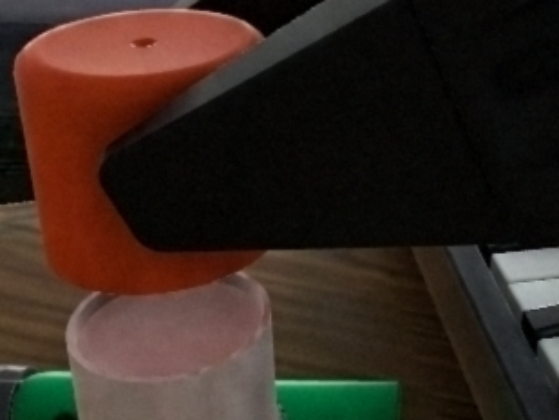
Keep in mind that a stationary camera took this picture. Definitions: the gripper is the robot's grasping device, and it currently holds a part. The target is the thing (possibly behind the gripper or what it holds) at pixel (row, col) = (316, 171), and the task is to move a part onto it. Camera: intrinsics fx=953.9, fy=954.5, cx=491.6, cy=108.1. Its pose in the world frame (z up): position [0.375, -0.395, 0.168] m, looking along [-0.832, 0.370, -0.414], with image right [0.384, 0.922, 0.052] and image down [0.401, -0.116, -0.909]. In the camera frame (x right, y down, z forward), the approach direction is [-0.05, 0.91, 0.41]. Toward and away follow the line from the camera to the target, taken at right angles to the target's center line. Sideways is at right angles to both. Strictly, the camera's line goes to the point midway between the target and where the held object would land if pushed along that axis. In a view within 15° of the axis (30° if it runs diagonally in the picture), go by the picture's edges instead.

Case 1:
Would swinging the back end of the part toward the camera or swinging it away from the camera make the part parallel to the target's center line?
toward
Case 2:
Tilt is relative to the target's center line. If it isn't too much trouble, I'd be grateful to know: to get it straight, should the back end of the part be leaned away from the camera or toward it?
Toward
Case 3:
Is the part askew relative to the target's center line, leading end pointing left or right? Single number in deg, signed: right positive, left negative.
+1
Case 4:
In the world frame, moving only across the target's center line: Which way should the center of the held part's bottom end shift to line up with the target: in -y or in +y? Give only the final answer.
-y
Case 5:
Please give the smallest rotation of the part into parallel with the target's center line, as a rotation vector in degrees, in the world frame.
[-1, 2, 0]
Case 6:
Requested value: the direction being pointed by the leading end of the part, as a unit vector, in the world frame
[0.03, 0.02, -1.00]
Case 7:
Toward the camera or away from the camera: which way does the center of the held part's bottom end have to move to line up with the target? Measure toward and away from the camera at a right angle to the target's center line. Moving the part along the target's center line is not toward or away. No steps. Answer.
toward
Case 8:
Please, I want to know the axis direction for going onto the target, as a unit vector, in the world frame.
[0.00, 0.00, -1.00]
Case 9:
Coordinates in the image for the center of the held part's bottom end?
(168, 233)
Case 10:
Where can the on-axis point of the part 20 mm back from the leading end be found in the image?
(147, 70)
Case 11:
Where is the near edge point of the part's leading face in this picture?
(174, 293)
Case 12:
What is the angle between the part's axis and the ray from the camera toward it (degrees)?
61°
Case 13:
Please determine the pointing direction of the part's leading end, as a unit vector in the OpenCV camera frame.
[-0.02, 0.92, 0.39]
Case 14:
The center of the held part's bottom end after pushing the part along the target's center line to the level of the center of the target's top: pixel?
(175, 306)
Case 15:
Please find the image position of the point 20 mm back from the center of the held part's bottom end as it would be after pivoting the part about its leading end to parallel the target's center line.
(151, 72)
